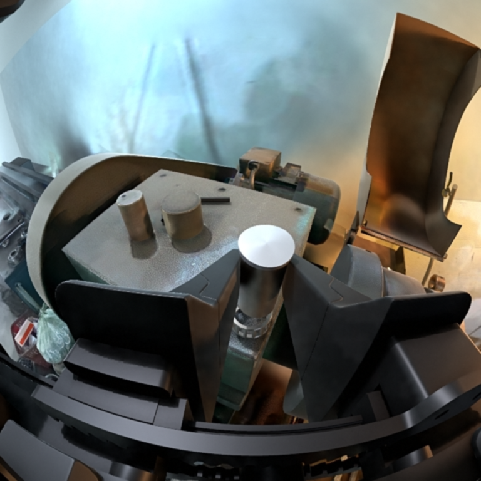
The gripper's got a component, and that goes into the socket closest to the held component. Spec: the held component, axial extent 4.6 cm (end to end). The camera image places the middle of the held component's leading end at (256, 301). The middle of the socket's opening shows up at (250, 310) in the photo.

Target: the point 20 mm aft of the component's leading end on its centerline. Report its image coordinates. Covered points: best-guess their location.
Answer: (260, 281)

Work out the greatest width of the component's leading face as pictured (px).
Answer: 37

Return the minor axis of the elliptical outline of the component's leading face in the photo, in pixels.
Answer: 32

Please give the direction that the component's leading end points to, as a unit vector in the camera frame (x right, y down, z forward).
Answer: [-0.03, 0.68, 0.73]

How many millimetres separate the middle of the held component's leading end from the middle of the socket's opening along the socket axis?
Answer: 10.9 mm

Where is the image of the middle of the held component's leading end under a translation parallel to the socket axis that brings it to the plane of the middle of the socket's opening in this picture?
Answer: (255, 311)

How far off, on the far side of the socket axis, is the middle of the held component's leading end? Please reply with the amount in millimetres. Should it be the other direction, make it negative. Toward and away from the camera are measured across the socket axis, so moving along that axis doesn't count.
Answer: 0.0

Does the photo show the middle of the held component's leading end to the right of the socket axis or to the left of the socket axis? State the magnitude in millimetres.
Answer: 2.5 mm right

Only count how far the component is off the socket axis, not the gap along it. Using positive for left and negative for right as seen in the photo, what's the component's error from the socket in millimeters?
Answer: -2.5 mm

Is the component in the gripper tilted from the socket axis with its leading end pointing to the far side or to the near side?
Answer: Far side

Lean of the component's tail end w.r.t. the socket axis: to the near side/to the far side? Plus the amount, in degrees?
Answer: 2.1° to the near side
